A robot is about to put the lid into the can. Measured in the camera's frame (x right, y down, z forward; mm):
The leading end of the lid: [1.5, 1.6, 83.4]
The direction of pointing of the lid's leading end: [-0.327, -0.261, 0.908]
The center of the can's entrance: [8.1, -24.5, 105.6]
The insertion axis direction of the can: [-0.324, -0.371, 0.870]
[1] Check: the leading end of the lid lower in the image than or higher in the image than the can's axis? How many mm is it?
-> lower, 15 mm
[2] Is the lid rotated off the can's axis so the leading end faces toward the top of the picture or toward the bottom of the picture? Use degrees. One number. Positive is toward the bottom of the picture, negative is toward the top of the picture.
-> 6.7
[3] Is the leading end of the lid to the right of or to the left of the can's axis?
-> left
